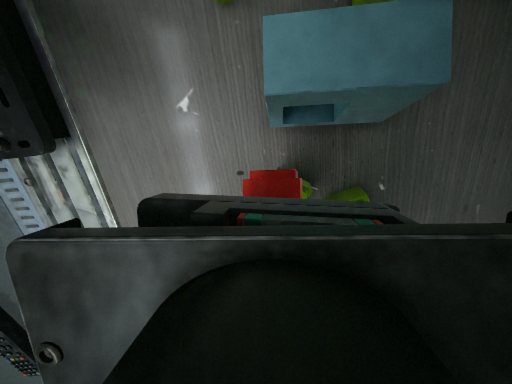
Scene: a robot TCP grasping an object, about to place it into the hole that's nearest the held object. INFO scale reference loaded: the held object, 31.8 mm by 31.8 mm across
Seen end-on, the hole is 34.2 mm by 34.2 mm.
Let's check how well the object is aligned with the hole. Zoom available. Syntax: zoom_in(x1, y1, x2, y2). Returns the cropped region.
zoom_in(120, 60, 380, 320)
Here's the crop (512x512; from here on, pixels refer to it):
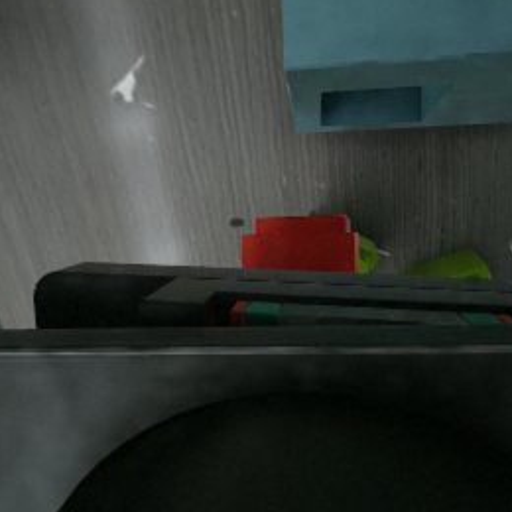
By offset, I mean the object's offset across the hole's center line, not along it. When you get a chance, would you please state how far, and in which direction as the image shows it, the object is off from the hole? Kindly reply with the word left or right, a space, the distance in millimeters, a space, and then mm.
left 22.5 mm
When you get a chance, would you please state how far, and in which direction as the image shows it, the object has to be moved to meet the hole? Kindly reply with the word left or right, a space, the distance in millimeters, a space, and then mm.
right 22.5 mm
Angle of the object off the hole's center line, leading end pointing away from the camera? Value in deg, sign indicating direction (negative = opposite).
0
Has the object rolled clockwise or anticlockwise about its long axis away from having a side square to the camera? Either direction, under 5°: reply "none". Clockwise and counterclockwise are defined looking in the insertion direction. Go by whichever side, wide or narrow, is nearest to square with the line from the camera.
anticlockwise
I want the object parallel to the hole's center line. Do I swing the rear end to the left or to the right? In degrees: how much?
1° left
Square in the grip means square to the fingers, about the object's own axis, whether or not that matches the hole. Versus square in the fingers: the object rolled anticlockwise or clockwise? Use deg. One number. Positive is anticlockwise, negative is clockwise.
9
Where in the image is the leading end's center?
(304, 217)
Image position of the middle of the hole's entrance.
(377, 108)
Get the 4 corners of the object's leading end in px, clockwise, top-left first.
(251, 217), (344, 213), (350, 218), (273, 221)
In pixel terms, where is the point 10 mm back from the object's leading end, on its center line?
(305, 249)
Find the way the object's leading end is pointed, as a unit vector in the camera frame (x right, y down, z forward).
[-0.03, -1.00, -0.05]
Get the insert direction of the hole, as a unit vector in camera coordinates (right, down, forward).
[-0.02, -1.00, -0.05]
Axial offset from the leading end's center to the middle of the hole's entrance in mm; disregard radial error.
32.7 mm
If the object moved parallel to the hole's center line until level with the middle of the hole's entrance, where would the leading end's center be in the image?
(303, 111)
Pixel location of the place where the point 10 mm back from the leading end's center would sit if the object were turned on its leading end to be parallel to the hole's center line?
(305, 249)
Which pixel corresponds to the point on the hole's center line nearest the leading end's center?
(378, 216)
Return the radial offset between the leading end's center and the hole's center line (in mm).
22.6
